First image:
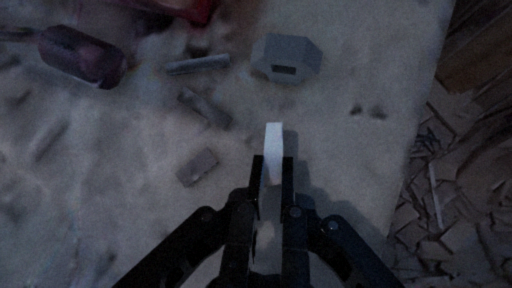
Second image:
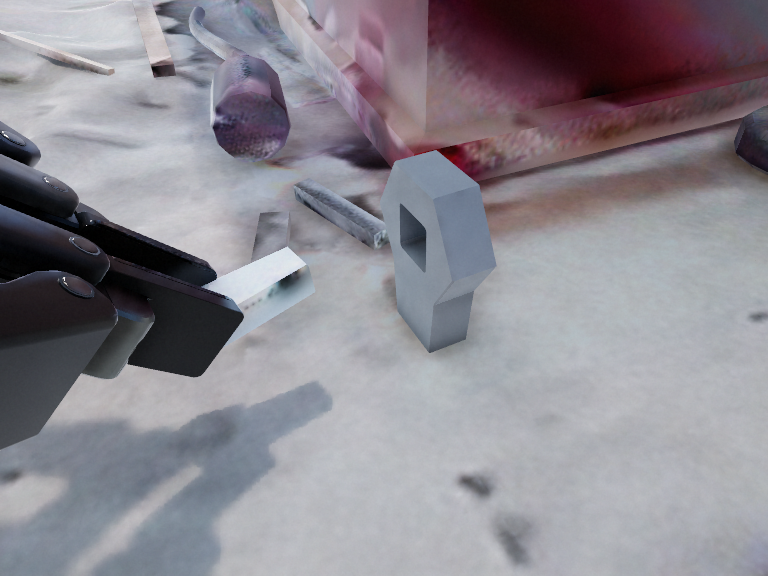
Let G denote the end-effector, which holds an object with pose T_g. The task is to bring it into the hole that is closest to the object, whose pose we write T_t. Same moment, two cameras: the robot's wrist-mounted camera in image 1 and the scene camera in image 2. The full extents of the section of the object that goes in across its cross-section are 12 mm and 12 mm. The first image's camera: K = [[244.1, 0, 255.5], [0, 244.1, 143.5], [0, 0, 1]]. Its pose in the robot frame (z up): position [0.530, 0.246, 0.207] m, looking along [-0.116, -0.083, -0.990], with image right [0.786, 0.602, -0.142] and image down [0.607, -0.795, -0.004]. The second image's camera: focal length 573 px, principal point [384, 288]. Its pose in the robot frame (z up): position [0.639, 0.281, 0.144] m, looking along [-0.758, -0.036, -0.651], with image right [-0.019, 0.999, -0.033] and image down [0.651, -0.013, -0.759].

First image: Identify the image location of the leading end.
[274, 121]
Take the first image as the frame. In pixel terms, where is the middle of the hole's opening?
[283, 69]
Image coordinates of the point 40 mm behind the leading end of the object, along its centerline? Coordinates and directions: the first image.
[272, 179]
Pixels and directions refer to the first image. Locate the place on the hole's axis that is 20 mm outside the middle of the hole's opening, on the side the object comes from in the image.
[278, 98]
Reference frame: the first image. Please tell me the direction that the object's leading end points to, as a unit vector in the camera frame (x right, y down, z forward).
[0.03, -0.99, -0.12]
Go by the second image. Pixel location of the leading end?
[303, 268]
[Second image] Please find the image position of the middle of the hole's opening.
[412, 238]
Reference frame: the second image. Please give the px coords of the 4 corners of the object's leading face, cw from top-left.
[290, 243], [308, 263], [316, 293], [298, 273]
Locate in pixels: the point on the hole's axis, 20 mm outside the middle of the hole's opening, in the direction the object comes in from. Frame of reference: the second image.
[353, 256]
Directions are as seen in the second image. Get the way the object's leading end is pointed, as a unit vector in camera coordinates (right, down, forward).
[0.82, -0.47, 0.33]
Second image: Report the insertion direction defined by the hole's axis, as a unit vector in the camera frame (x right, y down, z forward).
[0.90, -0.31, 0.32]
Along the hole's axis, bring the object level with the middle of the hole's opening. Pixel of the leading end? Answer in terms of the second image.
[413, 233]
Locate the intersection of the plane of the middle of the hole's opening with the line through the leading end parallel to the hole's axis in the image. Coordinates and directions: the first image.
[284, 69]
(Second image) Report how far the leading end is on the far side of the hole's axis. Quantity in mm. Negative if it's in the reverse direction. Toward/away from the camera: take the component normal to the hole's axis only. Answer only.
-2
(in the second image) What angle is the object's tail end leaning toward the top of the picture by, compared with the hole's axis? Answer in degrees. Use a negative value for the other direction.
-10
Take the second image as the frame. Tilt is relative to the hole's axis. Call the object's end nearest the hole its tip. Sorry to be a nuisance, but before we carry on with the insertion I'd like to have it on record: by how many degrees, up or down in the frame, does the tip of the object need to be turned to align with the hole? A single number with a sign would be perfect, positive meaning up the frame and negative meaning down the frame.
-10°
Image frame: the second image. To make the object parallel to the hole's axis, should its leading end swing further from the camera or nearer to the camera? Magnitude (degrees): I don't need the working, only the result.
Nearer, 2 degrees
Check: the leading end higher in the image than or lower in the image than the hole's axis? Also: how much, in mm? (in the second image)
Higher, 1 mm
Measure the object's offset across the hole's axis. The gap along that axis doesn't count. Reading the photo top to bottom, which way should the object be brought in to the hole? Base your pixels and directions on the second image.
Toward the bottom
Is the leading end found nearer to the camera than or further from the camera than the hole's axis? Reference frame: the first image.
Nearer
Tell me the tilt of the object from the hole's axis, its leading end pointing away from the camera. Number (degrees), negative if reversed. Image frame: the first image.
-6
